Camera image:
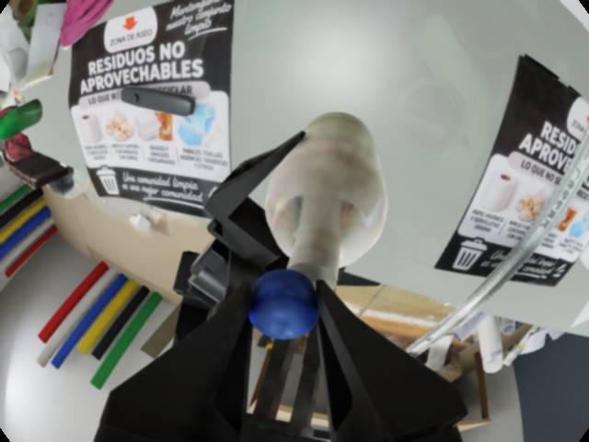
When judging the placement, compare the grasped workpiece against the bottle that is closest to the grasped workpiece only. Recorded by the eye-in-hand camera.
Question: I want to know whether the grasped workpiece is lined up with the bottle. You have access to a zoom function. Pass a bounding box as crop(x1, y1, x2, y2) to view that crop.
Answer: crop(220, 210, 380, 370)
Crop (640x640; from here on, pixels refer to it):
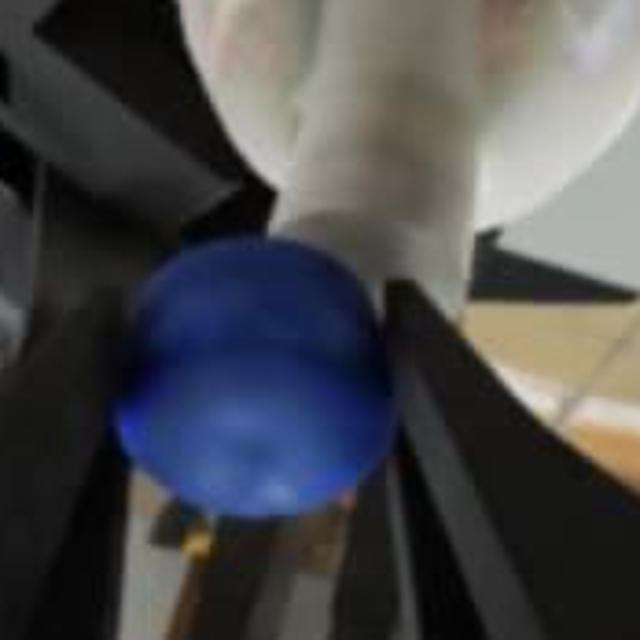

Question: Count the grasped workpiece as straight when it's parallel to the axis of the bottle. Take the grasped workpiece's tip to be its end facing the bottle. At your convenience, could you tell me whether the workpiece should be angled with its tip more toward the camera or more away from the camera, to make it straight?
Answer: Toward

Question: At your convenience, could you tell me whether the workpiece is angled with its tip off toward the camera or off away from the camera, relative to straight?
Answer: Away

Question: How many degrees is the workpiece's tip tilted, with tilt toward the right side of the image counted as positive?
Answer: -11°

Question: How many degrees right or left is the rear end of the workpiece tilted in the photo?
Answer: 11° right.

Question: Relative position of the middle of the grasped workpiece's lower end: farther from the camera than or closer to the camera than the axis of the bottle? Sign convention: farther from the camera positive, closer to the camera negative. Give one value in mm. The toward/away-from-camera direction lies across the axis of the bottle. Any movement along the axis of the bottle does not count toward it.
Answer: 4.1

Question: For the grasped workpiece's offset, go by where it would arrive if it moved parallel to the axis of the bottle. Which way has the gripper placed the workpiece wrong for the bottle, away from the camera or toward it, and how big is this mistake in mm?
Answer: Away from the camera, 4.1 mm.

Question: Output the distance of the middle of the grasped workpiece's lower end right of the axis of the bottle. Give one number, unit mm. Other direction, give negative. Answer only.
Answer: -9.8

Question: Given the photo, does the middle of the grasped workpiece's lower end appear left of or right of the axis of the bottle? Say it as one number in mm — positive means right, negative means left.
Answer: -9.8

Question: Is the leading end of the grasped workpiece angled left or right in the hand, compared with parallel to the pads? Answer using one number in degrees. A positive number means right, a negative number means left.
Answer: 0
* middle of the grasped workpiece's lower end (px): (255, 343)
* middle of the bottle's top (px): (361, 283)
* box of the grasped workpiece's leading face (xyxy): [129, 235, 381, 435]
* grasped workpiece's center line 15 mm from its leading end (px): (256, 431)
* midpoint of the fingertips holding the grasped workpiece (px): (254, 323)
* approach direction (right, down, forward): [0.21, -0.58, 0.78]
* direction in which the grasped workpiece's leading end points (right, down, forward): [-0.04, -0.33, 0.94]
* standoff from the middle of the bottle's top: 8.9 mm
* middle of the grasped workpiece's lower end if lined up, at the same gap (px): (347, 345)
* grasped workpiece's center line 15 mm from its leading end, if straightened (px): (220, 455)
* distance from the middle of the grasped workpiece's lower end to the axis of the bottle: 10.6 mm
